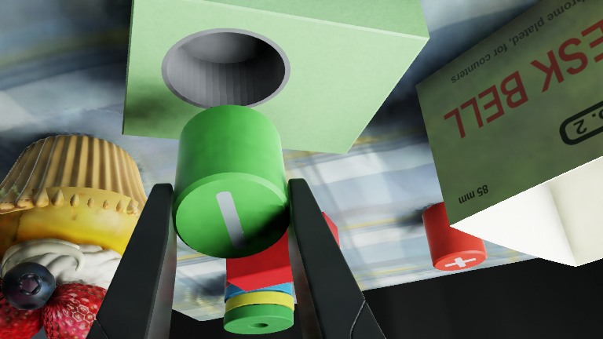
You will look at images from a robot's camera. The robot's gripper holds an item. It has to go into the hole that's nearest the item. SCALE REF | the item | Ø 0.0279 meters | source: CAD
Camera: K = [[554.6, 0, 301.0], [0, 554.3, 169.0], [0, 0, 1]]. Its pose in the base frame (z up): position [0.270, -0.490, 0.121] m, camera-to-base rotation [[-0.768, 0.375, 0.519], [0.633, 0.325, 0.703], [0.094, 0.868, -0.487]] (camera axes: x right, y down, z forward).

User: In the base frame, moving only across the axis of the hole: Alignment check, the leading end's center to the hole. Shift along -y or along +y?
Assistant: -y
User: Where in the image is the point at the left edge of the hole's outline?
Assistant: (167, 74)
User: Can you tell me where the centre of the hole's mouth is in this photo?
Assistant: (226, 73)
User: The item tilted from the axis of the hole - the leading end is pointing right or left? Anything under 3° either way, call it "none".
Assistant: none
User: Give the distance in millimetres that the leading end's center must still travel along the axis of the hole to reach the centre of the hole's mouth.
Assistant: 15.9 mm
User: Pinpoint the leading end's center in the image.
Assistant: (230, 145)
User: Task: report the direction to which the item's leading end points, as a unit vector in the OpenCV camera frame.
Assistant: [-0.11, -0.62, 0.77]
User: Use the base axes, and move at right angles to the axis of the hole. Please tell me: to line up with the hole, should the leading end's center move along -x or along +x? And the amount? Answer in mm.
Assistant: -x, 8.2 mm
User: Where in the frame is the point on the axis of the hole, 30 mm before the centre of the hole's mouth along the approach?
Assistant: (230, 168)
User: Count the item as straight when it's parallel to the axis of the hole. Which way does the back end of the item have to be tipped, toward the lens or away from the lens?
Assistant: Away from the lens
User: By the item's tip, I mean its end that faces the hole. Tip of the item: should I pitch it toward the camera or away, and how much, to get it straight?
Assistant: Toward, 21.7°
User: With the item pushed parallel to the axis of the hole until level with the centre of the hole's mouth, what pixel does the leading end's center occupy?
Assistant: (228, 99)
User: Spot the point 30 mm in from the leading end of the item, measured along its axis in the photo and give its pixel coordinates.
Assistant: (232, 221)
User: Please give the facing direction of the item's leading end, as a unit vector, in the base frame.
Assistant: [0.25, 0.27, -0.93]
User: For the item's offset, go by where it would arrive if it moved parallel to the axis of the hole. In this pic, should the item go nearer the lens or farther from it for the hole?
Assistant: Nearer
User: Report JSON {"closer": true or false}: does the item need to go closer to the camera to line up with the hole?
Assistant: {"closer": true}
